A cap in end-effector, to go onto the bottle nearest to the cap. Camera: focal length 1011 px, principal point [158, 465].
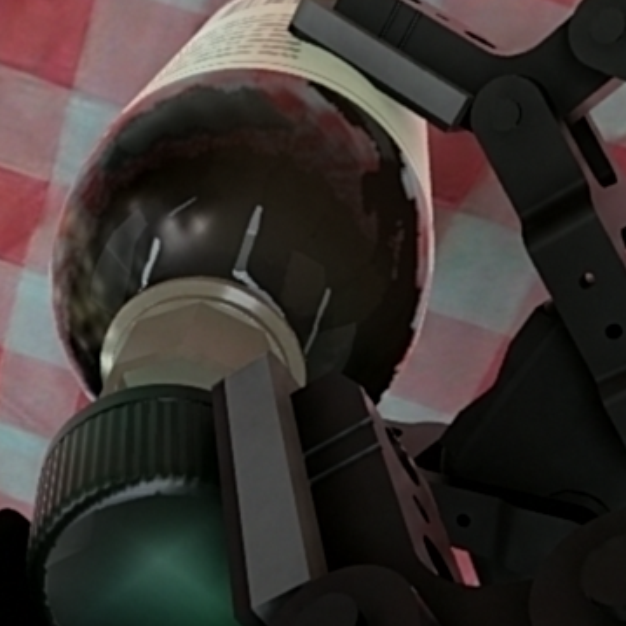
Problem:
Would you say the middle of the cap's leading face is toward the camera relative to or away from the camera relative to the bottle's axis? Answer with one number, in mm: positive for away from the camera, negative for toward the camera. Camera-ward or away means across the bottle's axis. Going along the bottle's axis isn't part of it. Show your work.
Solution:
Leading end at [164, 489], bottle at [180, 432]
Gap along the axis ≈ 11.6 mm
Pushed straight on, it lands at [183, 440]
Its miss has a component of 6.5 px away from the camera
Scale that way ≈ 6.61 px/mm
Offset = 6.5 / 6.61 = 1.0 mm
Answer: 1.0
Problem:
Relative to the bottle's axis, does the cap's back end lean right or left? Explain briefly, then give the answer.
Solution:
Leading end at [164, 489]
10 mm back along its center line: [164, 543]
If it were straight, that would be at [146, 539]
The difference has a component of 18.6 px right
At about 9.07 px/mm, that's 18.6 / 9.07 = 2.1 mm
Its back end leans asin(2.1 / 10) = 12° that way, so its leading end points left
Answer: right
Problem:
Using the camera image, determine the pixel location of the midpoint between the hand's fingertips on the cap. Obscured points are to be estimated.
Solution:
[158, 536]
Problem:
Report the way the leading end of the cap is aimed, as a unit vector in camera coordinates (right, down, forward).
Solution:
[0.01, -0.58, 0.82]
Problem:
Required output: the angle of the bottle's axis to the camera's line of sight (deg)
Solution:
32°
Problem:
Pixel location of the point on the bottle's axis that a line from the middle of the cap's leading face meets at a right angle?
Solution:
[162, 481]
